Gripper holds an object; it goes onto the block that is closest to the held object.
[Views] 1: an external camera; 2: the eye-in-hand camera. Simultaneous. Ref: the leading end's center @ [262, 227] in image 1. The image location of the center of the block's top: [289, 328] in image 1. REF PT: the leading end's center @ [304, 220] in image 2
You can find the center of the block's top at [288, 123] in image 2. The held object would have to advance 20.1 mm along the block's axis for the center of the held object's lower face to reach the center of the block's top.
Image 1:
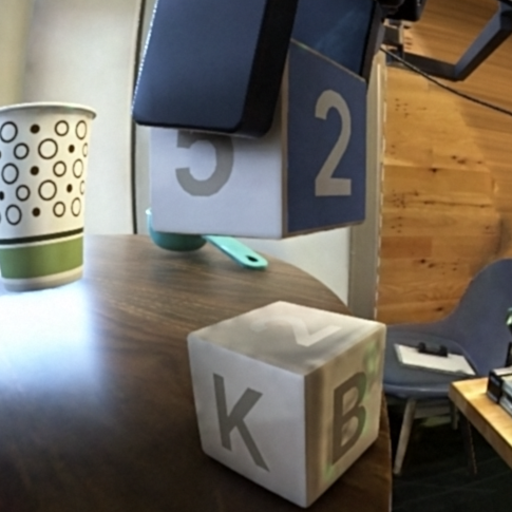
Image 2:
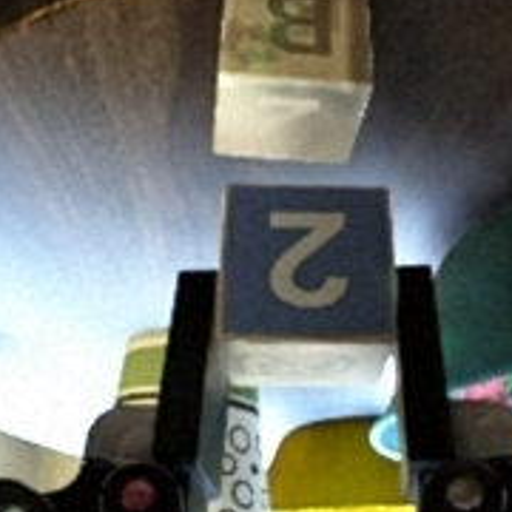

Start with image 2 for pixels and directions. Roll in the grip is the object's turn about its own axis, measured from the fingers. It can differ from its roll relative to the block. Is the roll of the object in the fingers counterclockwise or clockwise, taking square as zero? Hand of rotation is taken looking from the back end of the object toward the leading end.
clockwise
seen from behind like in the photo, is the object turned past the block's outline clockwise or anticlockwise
anticlockwise
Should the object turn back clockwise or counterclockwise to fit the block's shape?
clockwise
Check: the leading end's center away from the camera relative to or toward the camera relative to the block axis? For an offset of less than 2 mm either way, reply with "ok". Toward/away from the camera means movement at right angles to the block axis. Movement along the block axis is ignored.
away
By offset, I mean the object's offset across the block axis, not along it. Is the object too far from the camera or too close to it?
Too far from the camera, by 3.7 mm.
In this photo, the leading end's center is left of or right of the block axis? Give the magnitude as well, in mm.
right, 3.4 mm
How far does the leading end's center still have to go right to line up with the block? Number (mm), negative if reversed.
-3.4
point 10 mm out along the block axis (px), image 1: [288, 279]
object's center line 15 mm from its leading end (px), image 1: [261, 146]
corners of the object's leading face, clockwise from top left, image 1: [149, 233], [250, 219], [367, 224], [282, 242]
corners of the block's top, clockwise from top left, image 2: [218, 72], [374, 85], [348, 165], [212, 156]
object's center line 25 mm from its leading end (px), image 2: [305, 343]
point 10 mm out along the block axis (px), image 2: [287, 165]
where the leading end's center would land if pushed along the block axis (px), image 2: [304, 133]
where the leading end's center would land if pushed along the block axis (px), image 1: [264, 329]
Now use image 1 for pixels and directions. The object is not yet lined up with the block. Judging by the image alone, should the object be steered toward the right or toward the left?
Toward the right
